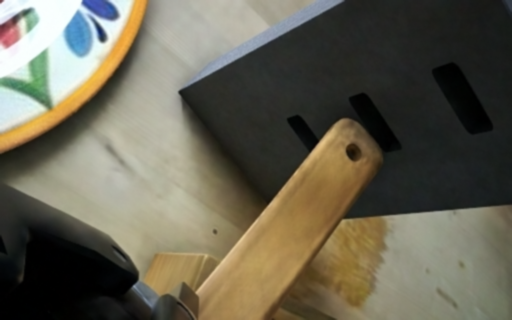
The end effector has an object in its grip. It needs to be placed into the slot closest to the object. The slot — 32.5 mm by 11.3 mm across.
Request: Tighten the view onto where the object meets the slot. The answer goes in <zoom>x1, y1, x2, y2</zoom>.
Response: <zoom>200, 10, 470, 280</zoom>
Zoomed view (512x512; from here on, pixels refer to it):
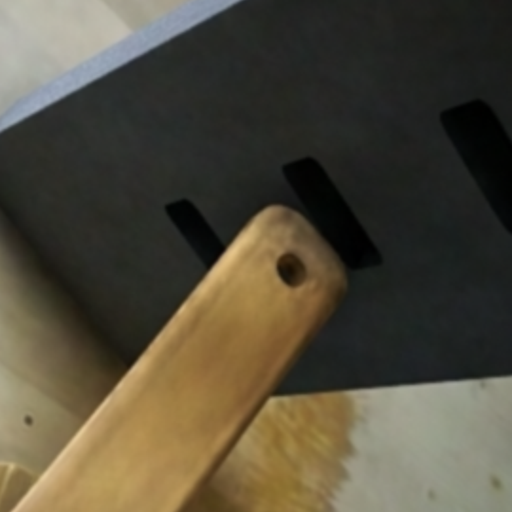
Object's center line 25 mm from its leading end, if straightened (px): (262, 310)
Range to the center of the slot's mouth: 23.6 cm
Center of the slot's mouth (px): (332, 215)

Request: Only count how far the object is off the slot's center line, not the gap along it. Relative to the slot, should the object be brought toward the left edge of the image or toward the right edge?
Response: It should be brought toward the right edge.

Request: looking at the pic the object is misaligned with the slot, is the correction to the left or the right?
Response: to the right
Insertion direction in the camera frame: [0.55, -0.64, 0.54]
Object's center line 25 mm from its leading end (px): (263, 300)
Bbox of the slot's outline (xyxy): [277, 154, 386, 271]
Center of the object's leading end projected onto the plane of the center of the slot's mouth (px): (329, 214)
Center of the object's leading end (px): (312, 239)

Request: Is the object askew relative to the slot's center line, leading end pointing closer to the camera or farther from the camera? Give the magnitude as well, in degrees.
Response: 7 degrees farther

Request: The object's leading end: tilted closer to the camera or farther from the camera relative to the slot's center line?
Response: Farther

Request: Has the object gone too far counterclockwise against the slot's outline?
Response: Yes

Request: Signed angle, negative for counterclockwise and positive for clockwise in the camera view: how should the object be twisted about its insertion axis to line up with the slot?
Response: 15°
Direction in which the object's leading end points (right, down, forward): [0.55, -0.55, 0.63]
